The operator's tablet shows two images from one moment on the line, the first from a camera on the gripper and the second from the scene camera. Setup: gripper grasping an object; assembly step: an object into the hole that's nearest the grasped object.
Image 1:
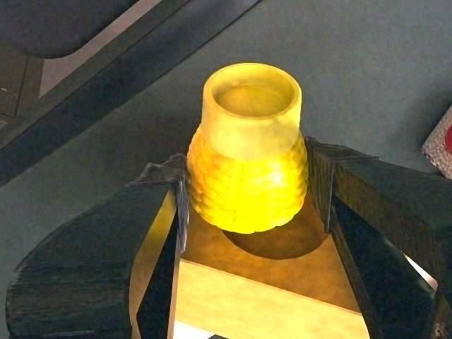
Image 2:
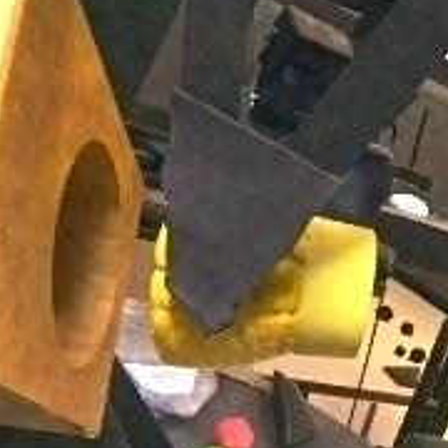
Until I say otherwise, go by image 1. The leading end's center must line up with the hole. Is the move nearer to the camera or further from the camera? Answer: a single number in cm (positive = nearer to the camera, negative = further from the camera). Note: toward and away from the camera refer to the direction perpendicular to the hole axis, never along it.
-0.22
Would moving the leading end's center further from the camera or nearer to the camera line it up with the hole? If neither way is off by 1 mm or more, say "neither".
further
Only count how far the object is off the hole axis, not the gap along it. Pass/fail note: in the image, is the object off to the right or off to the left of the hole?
Off to the left
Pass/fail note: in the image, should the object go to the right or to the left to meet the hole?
To the right
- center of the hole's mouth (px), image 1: [273, 209]
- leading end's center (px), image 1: [245, 187]
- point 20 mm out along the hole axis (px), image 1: [280, 169]
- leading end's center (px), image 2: [169, 266]
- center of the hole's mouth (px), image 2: [91, 257]
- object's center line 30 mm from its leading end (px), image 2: [320, 289]
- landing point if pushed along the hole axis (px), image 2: [107, 256]
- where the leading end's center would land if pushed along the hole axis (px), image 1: [243, 211]
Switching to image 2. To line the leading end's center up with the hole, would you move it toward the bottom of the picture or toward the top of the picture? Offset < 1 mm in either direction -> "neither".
neither
